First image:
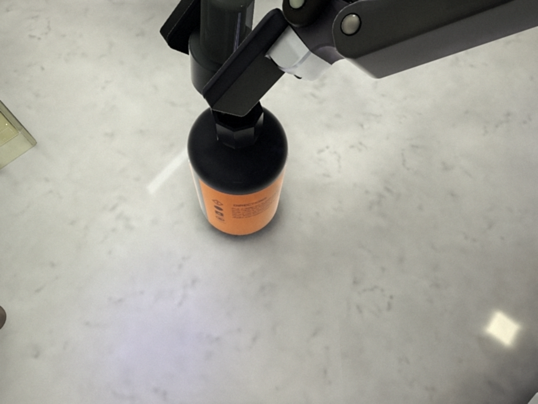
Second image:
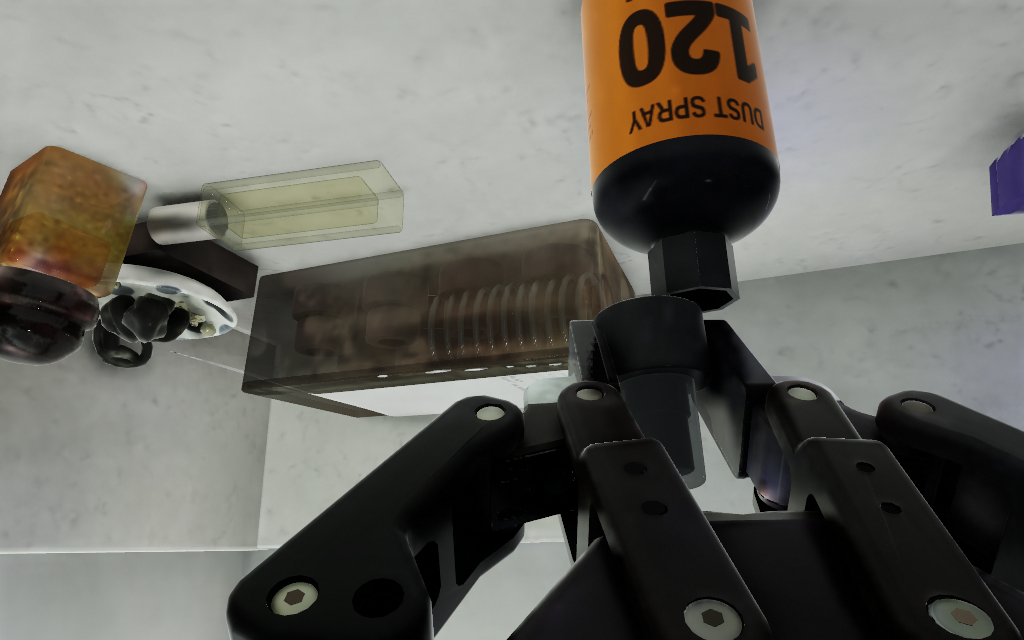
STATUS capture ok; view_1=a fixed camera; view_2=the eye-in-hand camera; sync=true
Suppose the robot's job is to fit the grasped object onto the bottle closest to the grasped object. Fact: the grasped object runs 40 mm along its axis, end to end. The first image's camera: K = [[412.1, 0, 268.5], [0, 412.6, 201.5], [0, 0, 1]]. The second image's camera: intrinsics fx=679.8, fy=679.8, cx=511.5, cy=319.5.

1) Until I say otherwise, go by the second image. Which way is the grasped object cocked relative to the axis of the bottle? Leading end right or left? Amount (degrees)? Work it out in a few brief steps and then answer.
Leading end at (646, 318)
30 mm back along its center line: (661, 440)
If it were straight, that would be at (657, 443)
The difference has a component of 5.3 px right
At about 4.55 px/mm, that's 5.3 / 4.55 = 1.2 mm
Its back end leans asin(1.2 / 30) = 2° that way, so its leading end points left
Answer: Left, 2°
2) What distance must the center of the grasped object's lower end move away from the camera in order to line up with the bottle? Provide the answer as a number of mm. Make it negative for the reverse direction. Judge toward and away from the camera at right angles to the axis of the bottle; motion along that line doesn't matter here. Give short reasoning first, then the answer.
The second image: leading end at (646, 318), bottle at (695, 301)
The first image: leading end at (223, 76), bottle at (237, 108)
Let g be the gap along the axis, d the offset away from the second image's camera, and s the offset to the right in the second image
s ≈ -11.8 mm
In the second image it looks 2.6 mm out along the axis: 0.94 g + 0.33 d + 0.01 s = 2.6
In the first image it looks 12.3 mm out along the axis: 0.55 g - 0.57 d - 0.61 s = 12.3
Solving: g = 4.5 mm, d = -4.6 mm
Answer: 4.6
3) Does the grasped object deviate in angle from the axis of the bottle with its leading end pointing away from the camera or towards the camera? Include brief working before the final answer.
If it were straight, the grasped object would be seen about 72° from end-on
It's seen about 66° from end-on
Its back end leans 72 - 66 = 6° towards the camera, so its leading end points away from the camera
Answer: Away
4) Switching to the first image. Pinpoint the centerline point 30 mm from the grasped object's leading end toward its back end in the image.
(227, 15)
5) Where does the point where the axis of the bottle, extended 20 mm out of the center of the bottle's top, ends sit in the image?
(235, 76)
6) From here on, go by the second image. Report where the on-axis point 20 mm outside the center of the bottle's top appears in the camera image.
(704, 381)
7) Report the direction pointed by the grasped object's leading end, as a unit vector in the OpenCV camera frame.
[-0.03, -0.91, 0.41]
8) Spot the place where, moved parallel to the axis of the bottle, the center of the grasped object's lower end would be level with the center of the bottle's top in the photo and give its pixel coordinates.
(644, 300)
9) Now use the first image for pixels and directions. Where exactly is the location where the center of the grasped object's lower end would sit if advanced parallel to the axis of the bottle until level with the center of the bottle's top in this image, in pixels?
(224, 83)
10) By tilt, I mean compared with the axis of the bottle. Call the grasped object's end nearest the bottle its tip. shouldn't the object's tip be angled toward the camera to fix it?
no
